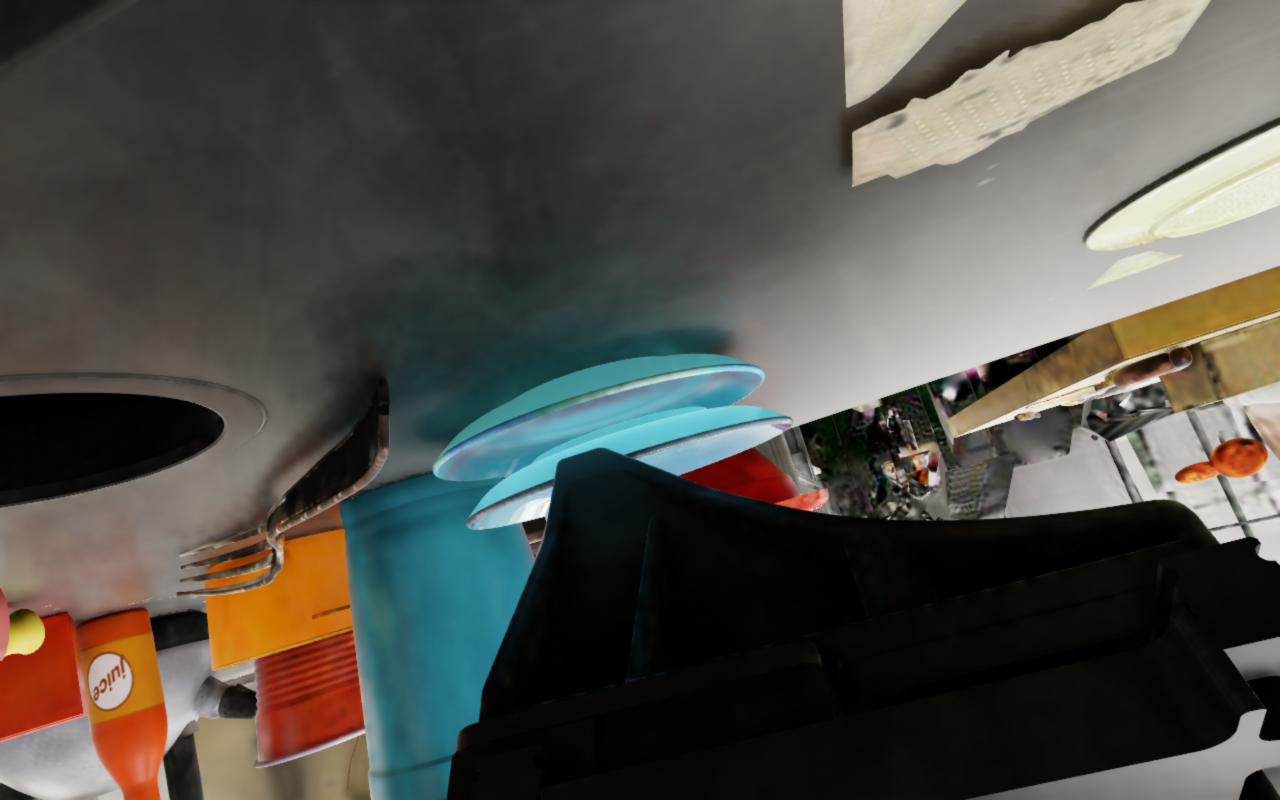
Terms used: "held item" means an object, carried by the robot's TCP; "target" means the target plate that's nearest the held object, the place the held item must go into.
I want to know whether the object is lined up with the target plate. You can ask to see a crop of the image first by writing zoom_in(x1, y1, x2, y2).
zoom_in(240, 70, 930, 760)
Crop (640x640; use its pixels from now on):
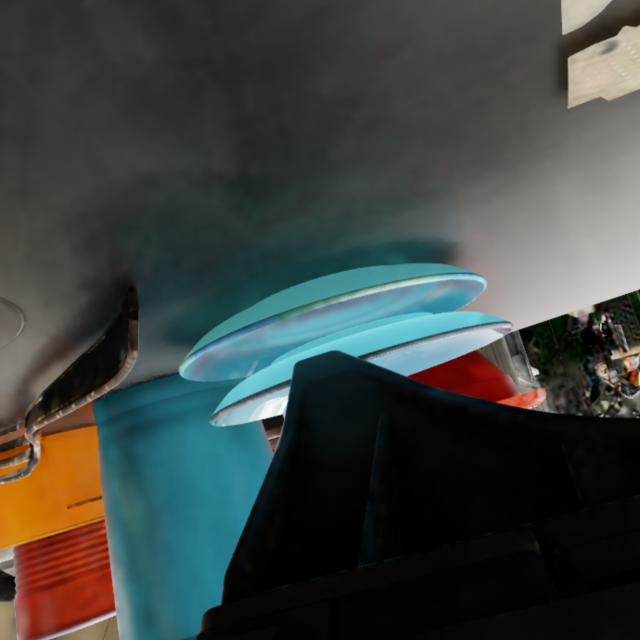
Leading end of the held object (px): (352, 341)
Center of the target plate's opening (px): (336, 333)
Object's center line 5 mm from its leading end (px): (357, 355)
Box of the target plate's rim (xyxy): [187, 279, 478, 379]
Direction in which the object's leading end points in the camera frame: [-0.30, -0.94, 0.18]
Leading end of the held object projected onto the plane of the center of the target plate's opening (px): (350, 332)
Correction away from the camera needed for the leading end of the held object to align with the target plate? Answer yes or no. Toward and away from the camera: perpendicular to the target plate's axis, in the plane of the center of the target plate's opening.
No
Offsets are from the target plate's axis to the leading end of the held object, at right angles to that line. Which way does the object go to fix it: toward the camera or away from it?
Toward the camera, 5 mm.
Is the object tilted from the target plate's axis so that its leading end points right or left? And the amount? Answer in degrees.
Left, 0.9°
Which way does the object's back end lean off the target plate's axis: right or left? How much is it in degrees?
Right, 0.9°
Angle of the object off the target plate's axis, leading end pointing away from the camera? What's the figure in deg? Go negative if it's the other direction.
-0.3
